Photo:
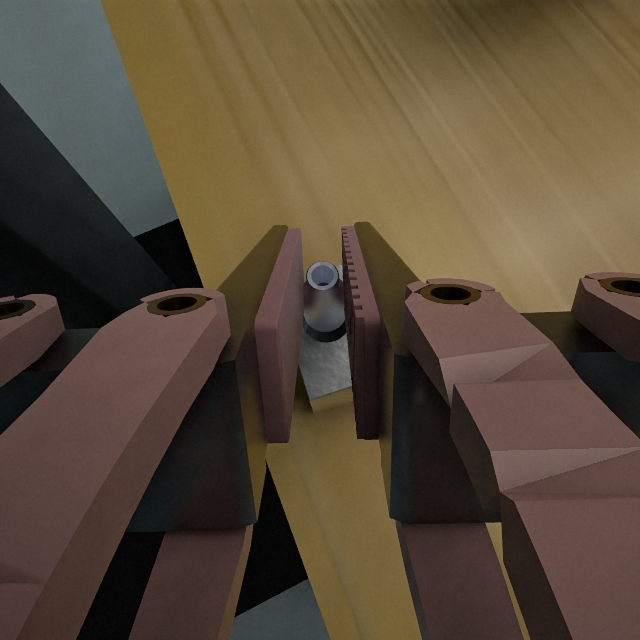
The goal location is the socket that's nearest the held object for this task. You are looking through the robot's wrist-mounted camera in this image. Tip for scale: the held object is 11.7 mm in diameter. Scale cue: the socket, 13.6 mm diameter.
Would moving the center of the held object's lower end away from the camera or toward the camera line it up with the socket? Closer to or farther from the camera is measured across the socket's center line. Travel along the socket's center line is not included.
Toward
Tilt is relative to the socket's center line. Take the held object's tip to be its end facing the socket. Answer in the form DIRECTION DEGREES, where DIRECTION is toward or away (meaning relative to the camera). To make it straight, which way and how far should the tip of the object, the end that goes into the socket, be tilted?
toward 2
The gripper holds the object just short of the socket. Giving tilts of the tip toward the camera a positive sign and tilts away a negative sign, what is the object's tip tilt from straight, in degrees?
-2°
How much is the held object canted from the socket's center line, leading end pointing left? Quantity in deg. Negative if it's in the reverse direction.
0
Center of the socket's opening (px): (326, 318)
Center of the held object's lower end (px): (325, 311)
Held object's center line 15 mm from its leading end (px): (323, 292)
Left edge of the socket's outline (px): (301, 320)
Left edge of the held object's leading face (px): (303, 313)
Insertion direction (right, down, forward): [0.04, 0.33, 0.94]
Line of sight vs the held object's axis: 19°
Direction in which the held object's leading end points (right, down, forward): [0.04, 0.30, 0.95]
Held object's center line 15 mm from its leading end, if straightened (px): (323, 290)
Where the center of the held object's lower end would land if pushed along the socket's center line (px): (325, 313)
